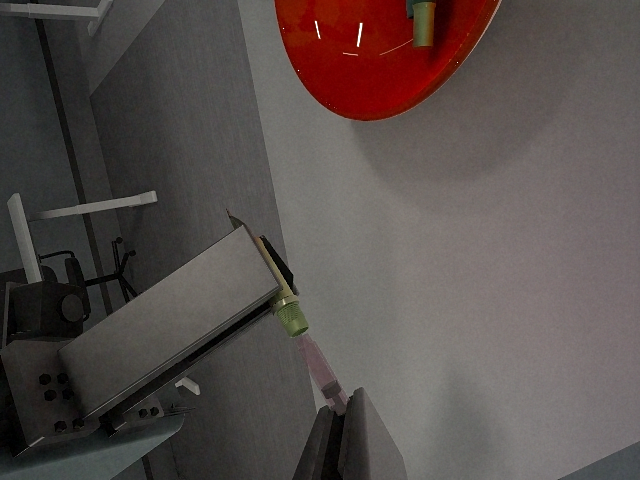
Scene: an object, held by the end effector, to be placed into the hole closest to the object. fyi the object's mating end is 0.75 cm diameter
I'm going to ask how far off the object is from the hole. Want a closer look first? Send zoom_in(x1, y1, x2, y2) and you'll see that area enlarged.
zoom_in(250, 300, 360, 410)
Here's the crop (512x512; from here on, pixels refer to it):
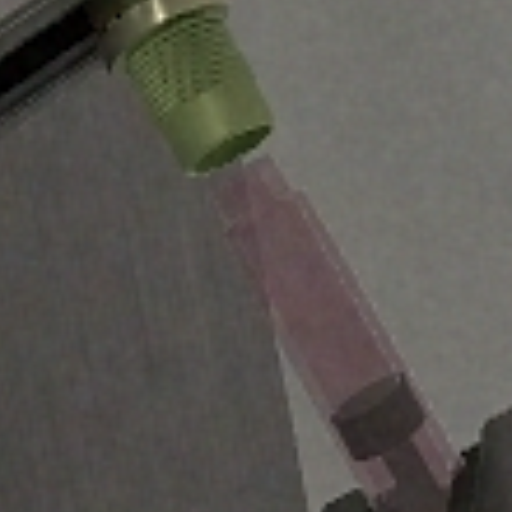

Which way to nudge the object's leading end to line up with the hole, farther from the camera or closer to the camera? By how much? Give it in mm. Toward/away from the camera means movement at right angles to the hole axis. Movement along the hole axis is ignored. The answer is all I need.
farther, 5.4 mm

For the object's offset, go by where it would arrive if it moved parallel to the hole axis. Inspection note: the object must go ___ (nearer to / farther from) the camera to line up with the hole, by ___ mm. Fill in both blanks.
Farther from, 5.4 mm

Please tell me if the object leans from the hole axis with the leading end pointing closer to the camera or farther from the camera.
closer

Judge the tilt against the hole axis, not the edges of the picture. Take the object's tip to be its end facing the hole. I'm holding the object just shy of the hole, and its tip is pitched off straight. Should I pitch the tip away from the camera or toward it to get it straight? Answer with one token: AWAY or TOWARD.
AWAY

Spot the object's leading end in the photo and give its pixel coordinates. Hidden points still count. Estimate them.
[240, 173]

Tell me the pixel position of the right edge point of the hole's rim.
[272, 126]

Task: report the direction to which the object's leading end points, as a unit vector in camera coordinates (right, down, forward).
[-0.50, -0.87, 0.01]

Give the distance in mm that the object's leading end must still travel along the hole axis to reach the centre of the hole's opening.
3.1 mm

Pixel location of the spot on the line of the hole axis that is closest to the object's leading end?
[251, 183]

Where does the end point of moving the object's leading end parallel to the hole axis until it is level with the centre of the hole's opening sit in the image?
[221, 138]
